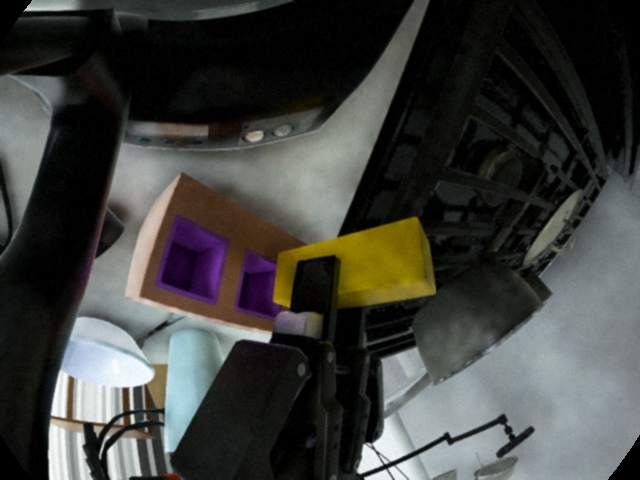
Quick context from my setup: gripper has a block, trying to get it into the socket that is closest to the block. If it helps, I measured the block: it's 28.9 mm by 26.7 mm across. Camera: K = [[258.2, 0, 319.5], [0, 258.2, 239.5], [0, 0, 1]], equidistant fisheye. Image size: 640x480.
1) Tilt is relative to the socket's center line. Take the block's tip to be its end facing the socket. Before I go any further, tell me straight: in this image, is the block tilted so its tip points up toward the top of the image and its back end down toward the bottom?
No
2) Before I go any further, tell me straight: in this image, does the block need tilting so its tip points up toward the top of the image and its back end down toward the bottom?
Yes
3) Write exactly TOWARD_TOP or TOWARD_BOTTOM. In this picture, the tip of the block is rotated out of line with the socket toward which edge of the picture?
TOWARD_BOTTOM
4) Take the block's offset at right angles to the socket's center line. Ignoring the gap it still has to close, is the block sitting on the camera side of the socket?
No
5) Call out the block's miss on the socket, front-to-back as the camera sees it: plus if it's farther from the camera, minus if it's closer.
+14.4 mm
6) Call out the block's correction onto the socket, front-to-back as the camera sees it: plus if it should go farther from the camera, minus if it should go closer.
-14.4 mm
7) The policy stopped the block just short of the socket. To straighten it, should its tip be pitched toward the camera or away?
Its tip should be pitched away from the camera.
